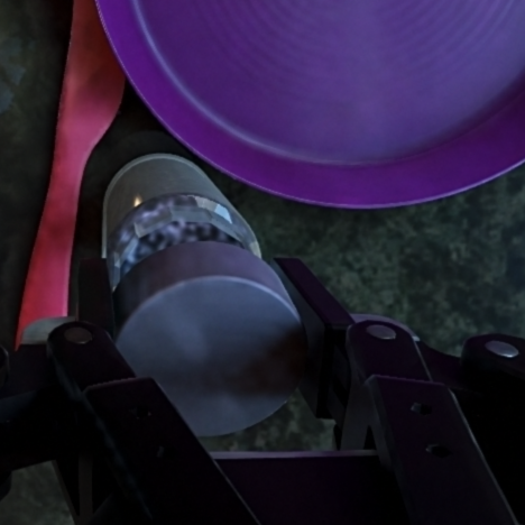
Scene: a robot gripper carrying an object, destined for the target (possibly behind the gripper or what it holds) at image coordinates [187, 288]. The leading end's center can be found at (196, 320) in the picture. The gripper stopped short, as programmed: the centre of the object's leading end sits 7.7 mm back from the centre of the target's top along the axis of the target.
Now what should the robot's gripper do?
Swing the object's rear end 14 degrees towards the camera, pivoting on its leading end. Move the object 5 mm towards the camera. Then slide it straight on.
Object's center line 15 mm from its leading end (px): (208, 362)
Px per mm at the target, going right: 4.1
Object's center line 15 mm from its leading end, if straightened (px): (205, 347)
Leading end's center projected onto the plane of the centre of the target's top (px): (192, 308)
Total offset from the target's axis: 5 mm
